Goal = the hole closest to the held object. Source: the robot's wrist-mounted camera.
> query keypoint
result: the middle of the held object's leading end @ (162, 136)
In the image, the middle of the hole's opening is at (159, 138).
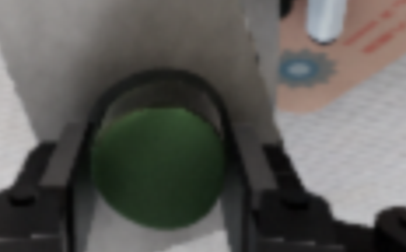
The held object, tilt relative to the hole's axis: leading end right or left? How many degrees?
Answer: Right, 6°
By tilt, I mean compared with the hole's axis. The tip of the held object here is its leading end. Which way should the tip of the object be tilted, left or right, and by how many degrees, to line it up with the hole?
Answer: Left, 6 degrees
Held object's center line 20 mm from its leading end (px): (162, 173)
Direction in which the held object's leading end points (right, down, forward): [0.01, -0.26, 0.96]
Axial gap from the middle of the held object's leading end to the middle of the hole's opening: 0.28 cm
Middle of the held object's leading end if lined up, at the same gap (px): (160, 143)
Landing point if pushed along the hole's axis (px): (161, 132)
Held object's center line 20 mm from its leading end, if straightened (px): (171, 171)
